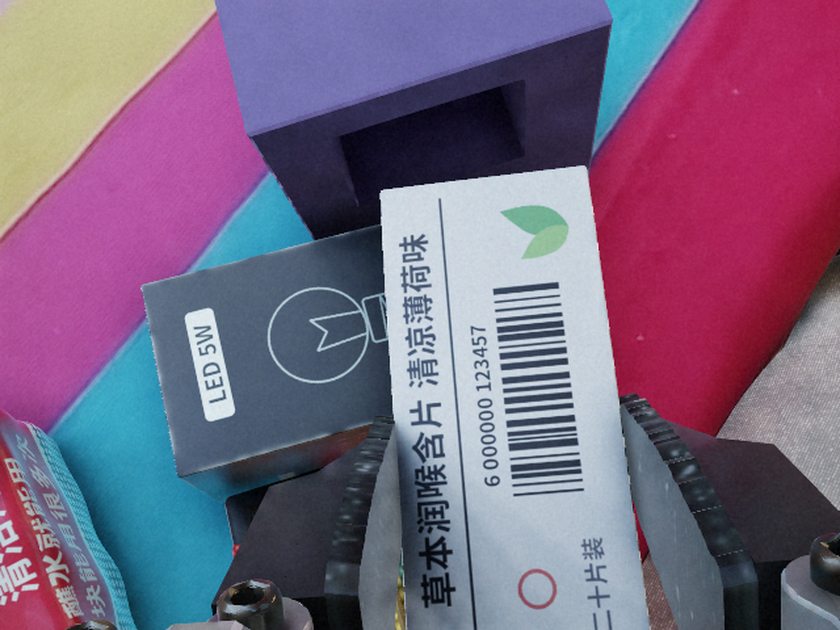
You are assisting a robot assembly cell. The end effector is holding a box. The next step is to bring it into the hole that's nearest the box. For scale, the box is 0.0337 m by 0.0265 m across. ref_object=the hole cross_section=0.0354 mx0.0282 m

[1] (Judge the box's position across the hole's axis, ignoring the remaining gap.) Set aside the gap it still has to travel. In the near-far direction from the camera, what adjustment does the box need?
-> Move it farther from the camera.
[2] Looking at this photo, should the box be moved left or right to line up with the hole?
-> It should be moved left.
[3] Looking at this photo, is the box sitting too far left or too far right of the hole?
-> It's sitting too far right.
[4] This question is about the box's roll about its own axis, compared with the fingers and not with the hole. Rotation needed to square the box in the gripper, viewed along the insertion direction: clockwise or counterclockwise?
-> Clockwise
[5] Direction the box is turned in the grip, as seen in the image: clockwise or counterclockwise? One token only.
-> counterclockwise
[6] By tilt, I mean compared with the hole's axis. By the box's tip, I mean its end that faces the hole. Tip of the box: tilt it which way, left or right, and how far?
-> 12° to the left
